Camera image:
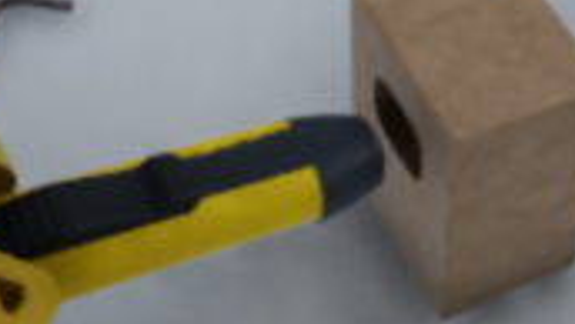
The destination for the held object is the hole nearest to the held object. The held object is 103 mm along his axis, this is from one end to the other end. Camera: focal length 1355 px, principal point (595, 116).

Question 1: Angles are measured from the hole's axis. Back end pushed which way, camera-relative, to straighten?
Away from the camera.
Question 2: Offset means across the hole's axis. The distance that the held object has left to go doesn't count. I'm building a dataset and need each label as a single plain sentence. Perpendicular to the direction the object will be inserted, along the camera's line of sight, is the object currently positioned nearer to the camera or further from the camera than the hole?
It is positioned nearer to the camera.
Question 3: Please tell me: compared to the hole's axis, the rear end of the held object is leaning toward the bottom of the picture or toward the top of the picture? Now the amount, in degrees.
3 degrees up
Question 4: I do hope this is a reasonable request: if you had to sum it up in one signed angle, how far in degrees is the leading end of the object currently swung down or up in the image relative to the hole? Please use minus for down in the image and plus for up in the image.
-3°
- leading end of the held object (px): (373, 149)
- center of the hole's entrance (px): (397, 128)
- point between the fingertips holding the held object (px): (10, 254)
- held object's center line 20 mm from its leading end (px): (229, 192)
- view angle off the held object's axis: 72 degrees
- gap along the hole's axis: 6.7 mm
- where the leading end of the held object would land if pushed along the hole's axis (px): (418, 133)
